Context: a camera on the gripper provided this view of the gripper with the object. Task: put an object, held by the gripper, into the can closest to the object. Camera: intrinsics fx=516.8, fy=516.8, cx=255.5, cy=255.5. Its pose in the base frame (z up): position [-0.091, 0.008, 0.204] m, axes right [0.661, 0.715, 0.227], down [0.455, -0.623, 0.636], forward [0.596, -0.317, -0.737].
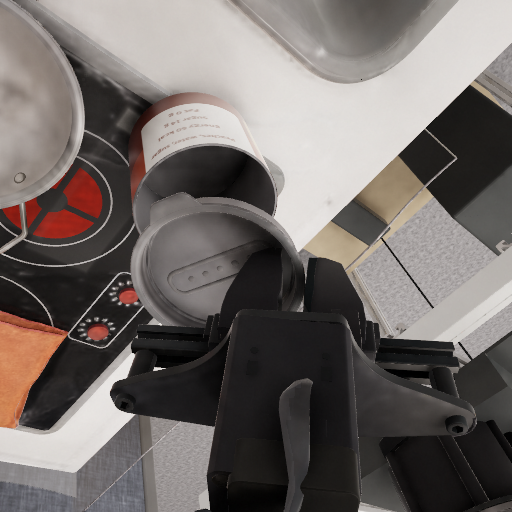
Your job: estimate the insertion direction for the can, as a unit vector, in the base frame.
[0.00, 0.00, -1.00]
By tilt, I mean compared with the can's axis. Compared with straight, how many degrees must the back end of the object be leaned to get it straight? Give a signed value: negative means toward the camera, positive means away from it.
+10°
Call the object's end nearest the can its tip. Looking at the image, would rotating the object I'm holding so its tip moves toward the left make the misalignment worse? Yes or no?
No
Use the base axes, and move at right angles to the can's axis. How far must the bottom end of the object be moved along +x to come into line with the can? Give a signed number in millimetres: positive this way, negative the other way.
0.9
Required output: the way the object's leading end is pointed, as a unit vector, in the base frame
[0.29, 0.15, -0.94]
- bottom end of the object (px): (220, 266)
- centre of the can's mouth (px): (207, 209)
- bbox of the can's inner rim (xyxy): [135, 145, 274, 262]
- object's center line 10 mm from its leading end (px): (217, 281)
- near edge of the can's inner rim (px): (190, 148)
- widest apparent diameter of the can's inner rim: 141 px
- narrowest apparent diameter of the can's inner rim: 114 px
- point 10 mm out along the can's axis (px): (210, 222)
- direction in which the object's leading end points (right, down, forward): [0.09, -0.56, 0.82]
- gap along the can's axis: 39.6 mm
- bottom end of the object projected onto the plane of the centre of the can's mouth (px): (205, 208)
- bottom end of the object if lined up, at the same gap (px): (223, 266)
